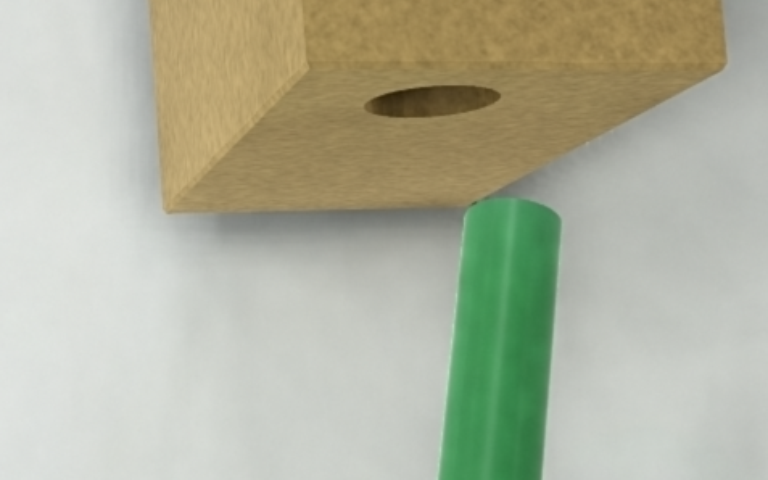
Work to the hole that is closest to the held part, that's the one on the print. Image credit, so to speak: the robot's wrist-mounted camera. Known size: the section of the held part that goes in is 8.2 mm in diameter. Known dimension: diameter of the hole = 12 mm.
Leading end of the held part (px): [513, 221]
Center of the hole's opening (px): [432, 102]
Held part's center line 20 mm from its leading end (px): [491, 453]
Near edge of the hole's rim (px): [429, 86]
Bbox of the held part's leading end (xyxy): [464, 197, 562, 244]
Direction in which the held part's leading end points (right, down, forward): [0.10, -0.91, 0.39]
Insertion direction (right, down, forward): [-0.08, -0.99, 0.07]
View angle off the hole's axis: 77 deg
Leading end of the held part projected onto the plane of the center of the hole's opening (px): [501, 75]

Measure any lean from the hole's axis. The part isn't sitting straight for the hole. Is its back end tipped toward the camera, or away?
Toward

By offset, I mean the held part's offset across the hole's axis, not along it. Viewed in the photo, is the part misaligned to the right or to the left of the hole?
Right

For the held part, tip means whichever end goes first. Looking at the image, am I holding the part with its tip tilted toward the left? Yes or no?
No

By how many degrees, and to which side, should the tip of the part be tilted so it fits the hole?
10° to the left

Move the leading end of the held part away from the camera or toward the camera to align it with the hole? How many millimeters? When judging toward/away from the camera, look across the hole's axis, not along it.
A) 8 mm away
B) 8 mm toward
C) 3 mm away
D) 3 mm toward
A

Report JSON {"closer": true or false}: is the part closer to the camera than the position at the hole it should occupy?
{"closer": true}
